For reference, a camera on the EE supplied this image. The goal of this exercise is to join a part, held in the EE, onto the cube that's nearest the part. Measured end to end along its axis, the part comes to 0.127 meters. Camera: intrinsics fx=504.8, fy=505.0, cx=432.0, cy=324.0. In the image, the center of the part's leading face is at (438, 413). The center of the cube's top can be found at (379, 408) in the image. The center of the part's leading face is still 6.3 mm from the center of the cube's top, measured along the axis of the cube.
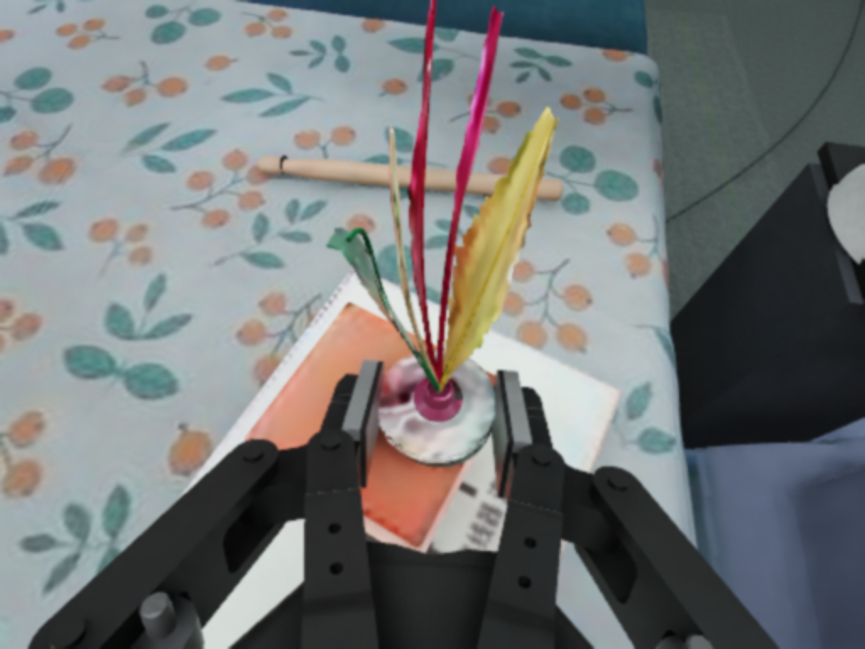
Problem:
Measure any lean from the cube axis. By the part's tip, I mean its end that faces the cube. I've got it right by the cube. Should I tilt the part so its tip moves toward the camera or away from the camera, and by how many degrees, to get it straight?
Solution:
Tip away from the camera, 4.2°

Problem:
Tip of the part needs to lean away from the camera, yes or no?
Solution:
Yes

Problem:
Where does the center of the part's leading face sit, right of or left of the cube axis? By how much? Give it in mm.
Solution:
Right, 21.4 mm

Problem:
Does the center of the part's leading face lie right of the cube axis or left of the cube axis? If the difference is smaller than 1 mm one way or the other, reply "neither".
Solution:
Right

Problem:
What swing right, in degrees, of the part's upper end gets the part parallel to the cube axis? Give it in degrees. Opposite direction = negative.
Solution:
-0.8

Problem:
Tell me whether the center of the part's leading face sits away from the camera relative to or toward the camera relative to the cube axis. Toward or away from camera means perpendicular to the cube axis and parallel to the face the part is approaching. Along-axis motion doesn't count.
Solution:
Toward

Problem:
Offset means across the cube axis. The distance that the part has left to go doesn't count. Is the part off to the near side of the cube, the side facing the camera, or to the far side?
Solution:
near

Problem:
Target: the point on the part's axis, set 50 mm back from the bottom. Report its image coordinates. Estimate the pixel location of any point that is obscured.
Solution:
(446, 338)

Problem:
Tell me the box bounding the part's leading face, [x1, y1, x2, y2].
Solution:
[383, 365, 492, 467]

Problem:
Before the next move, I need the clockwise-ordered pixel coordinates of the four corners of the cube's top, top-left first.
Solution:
(347, 299), (507, 379), (419, 549), (240, 440)

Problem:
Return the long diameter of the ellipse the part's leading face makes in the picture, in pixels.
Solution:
109 px

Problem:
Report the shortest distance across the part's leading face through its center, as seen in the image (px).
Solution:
102 px

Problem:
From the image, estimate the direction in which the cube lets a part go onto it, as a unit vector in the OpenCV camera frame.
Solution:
[-0.02, 0.49, 0.87]

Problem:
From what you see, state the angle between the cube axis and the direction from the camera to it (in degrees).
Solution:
20.5 deg

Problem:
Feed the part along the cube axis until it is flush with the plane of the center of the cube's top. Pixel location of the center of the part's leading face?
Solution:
(438, 419)
